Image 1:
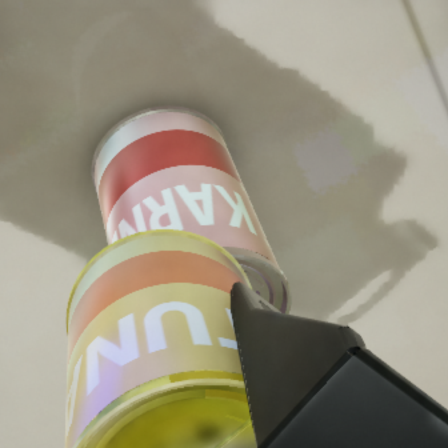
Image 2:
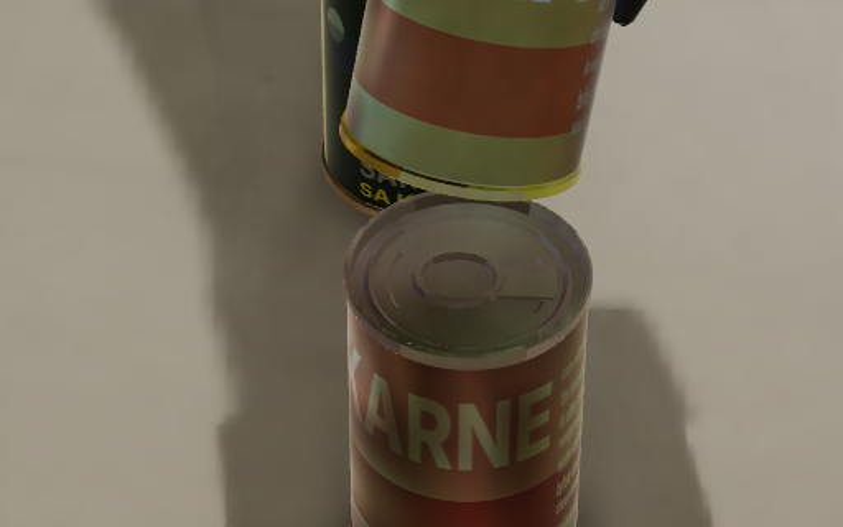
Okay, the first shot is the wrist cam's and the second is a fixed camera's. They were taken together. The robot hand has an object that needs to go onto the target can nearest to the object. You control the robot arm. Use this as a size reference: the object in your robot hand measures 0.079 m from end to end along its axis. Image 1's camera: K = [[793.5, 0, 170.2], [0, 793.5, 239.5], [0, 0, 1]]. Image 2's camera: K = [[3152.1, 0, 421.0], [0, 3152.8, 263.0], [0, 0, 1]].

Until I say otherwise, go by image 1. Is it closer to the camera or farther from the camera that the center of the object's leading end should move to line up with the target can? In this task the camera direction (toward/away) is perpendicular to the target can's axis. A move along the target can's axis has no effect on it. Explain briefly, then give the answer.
Image 1: leading end at (161, 316), target can at (209, 318)
Image 2: leading end at (460, 150), target can at (468, 269)
Let g be the gap along the axis, d the offset away from image 1's camera, and s the offset to the right in image 1
s ≈ -13.7 mm
In image 1 it looks -4.6 mm out along the axis: 0.76 g + 0.64 d + 0.02 s = -4.6
In image 2 it looks 25.7 mm out along the axis: 0.73 g - 0.6 d - 0.33 s = 25.7
Solving: g = 11.9 mm, d = -20.9 mm
=> Farther
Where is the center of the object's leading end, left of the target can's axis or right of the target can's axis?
Left
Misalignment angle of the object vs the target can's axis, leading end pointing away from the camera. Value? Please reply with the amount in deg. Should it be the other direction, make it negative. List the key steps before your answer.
If it were straight, the object would be seen about 49° from end-on
It's seen about 28° from end-on
Its rear end leans 49 - 28 = 21° closer to the camera, so its leading end points farther from the camera
=> 21
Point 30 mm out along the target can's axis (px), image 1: (234, 395)
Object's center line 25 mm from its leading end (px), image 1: (170, 361)
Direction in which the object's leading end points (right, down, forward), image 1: [-0.10, -0.37, 0.92]
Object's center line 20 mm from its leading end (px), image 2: (476, 65)
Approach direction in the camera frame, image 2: [0.00, 0.73, 0.68]
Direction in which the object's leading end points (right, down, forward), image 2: [-0.17, 0.90, 0.40]
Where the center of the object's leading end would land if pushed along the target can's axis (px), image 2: (459, 191)
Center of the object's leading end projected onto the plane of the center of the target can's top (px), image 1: (153, 287)
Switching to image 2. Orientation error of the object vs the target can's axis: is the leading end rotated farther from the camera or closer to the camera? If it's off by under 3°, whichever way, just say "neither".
Closer
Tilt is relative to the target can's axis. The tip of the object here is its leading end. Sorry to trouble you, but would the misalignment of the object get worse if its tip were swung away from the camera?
No
